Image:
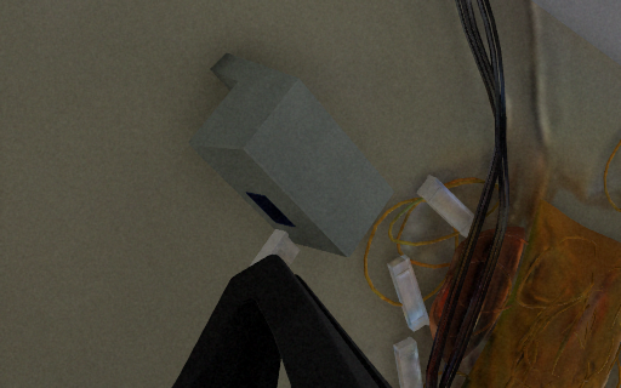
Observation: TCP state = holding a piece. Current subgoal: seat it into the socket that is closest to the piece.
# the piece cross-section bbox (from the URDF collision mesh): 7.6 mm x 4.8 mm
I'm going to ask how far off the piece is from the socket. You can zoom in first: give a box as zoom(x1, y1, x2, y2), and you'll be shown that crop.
zoom(210, 140, 370, 300)
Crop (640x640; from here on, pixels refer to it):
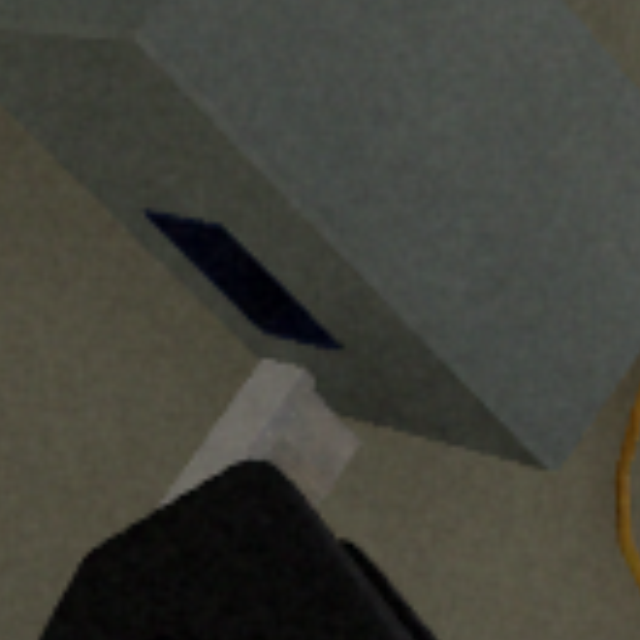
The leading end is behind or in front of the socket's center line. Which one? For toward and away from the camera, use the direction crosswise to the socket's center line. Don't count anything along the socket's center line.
In front
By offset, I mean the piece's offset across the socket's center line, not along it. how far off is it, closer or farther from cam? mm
closer, 5.8 mm
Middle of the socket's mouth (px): (243, 281)
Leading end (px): (318, 395)
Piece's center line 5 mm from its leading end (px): (274, 457)
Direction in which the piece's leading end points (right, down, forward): [0.54, -0.78, 0.32]
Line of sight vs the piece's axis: 75°
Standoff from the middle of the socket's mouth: 4.8 mm
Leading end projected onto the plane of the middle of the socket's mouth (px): (360, 338)
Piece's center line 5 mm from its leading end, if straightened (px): (273, 457)
